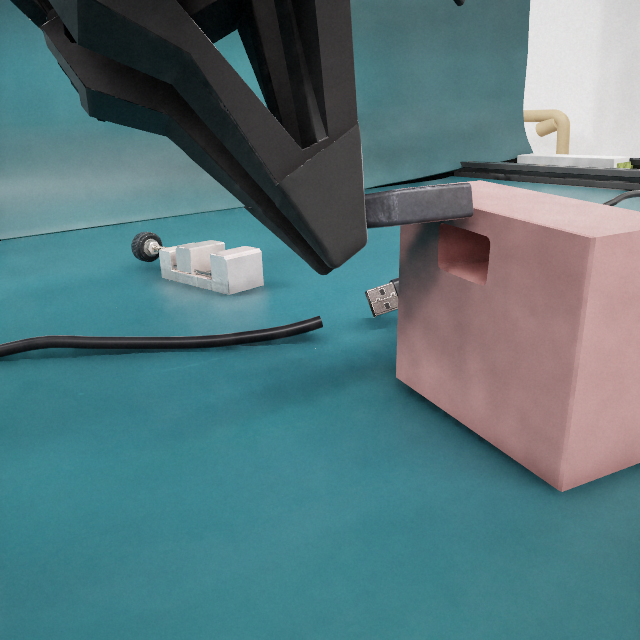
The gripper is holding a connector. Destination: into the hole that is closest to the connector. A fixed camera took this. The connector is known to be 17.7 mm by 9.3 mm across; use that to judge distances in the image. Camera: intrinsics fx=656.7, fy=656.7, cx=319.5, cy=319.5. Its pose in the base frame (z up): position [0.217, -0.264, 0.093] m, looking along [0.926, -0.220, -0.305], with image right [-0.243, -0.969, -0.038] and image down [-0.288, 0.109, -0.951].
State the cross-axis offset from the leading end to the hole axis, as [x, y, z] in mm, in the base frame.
[-1.8, -0.4, -14.1]
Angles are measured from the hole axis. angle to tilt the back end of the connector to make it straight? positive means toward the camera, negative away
+3°
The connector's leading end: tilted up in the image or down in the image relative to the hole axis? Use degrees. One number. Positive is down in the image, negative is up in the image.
1
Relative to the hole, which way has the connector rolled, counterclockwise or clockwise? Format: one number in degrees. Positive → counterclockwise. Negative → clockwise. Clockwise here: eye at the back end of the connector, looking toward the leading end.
14
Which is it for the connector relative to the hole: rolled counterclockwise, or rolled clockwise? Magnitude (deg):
14° counterclockwise
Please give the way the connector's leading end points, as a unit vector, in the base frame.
[0.16, -0.99, 0.00]
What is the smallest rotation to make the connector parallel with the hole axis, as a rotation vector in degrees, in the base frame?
[0, 0, 3]
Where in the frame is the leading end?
x=455, y=202
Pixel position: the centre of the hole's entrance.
x=462, y=253
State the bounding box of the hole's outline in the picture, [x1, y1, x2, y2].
[437, 221, 490, 288]
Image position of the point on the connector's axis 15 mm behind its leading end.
x=407, y=207
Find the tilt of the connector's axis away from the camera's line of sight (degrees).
56
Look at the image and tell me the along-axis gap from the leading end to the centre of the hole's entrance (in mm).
1
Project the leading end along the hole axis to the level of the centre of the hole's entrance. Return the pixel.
x=459, y=201
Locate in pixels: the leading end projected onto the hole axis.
x=458, y=254
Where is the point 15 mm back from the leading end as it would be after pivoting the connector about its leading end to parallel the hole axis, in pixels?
x=409, y=207
